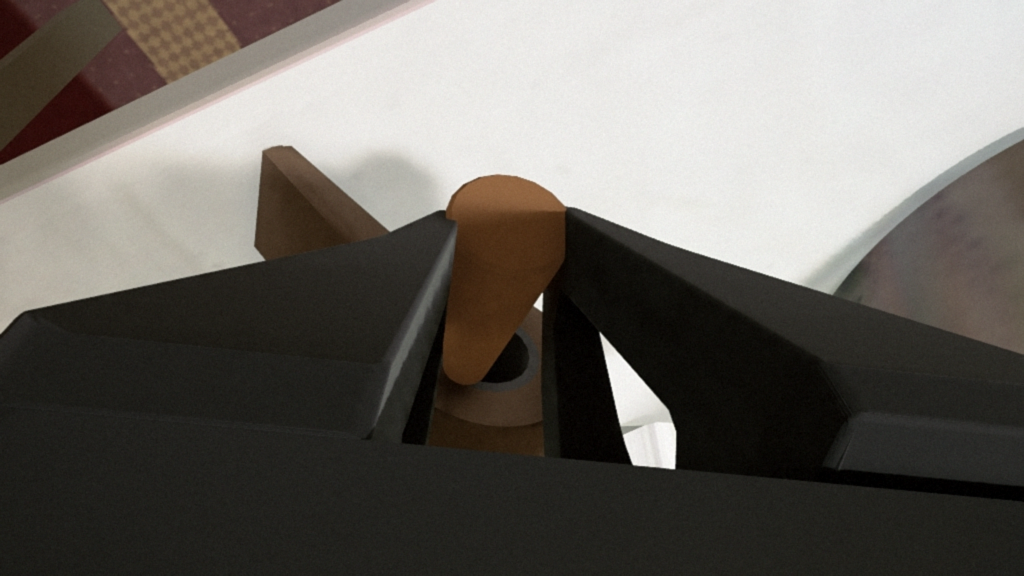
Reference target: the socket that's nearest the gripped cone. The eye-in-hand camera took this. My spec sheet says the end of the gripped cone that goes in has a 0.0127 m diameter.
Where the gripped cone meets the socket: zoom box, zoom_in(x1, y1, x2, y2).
zoom_in(320, 100, 780, 560)
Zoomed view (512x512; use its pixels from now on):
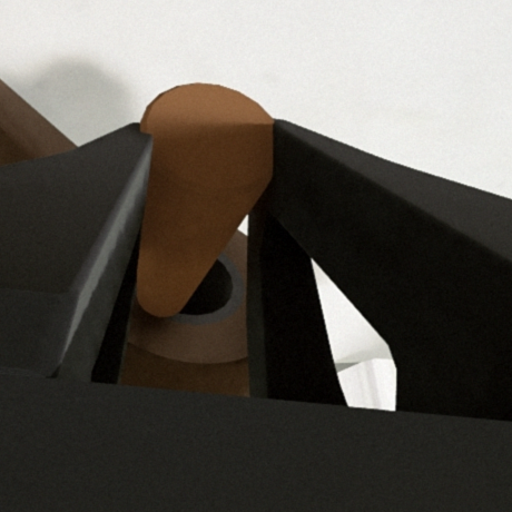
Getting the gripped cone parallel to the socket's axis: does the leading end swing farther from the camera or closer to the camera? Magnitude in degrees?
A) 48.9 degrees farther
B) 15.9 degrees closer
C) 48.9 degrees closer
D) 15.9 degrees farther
B
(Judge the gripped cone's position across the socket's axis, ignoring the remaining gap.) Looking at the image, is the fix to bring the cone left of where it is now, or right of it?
The fix is to bring it right.
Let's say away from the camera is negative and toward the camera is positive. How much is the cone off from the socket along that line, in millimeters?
+8.0 mm
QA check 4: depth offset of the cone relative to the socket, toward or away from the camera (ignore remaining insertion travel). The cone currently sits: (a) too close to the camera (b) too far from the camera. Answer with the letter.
a
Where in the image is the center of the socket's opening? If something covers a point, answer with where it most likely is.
x=183, y=276
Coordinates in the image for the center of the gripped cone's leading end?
x=160, y=298
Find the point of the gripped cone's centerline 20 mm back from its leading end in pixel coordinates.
x=183, y=227
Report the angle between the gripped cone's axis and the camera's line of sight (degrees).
30.4
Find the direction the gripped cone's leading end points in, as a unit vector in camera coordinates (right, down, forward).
[-0.21, 0.57, 0.80]
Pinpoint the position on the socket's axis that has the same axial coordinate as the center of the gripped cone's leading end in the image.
x=185, y=270
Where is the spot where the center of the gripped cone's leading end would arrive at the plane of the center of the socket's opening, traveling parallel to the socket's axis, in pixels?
x=158, y=304
